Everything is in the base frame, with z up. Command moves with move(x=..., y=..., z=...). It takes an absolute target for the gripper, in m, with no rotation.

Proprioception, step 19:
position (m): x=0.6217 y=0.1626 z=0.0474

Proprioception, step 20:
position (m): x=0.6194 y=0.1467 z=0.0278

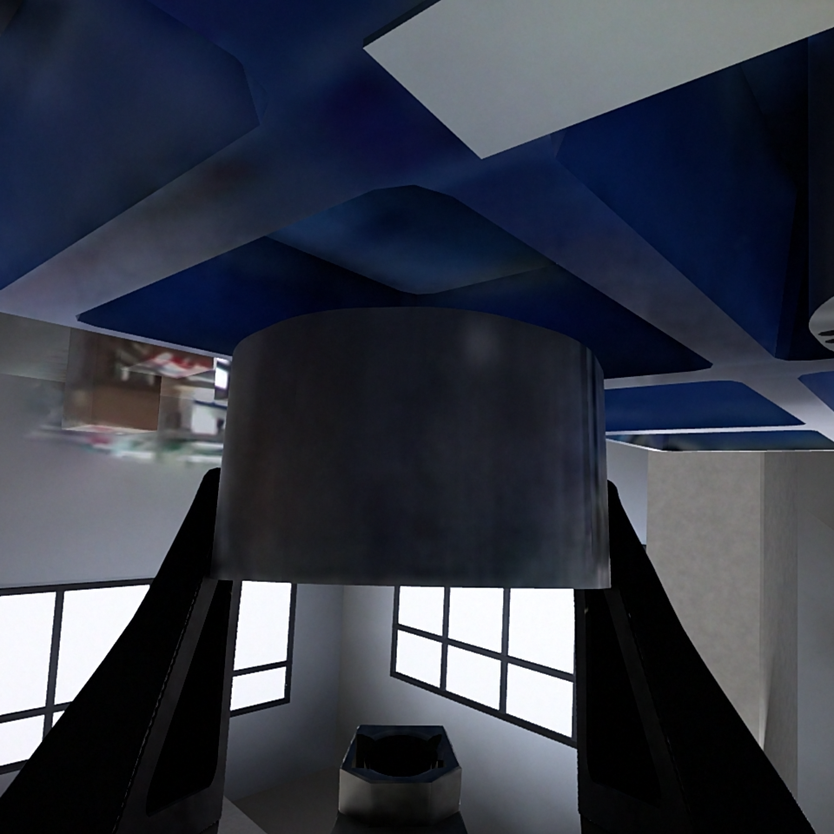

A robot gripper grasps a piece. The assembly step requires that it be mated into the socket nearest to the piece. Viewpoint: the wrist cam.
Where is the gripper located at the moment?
x=0.6194 y=0.1467 z=0.0278
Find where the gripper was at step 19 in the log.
x=0.6217 y=0.1626 z=0.0474
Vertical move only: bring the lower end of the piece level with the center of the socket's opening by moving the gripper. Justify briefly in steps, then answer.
Now at x=0.6194 y=0.1467 z=0.0278
Move by x=0.0000 y=0.0000 z=-0.0100
x: 0.6194 + 0.0000 = 0.6194
y: 0.1467 + 0.0000 = 0.1467
z: 0.0278 - 0.0100 = 0.0178
=> move(x=0.6194, y=0.1467, z=0.0178)
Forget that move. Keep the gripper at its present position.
move(x=0.6194, y=0.1467, z=0.0278)
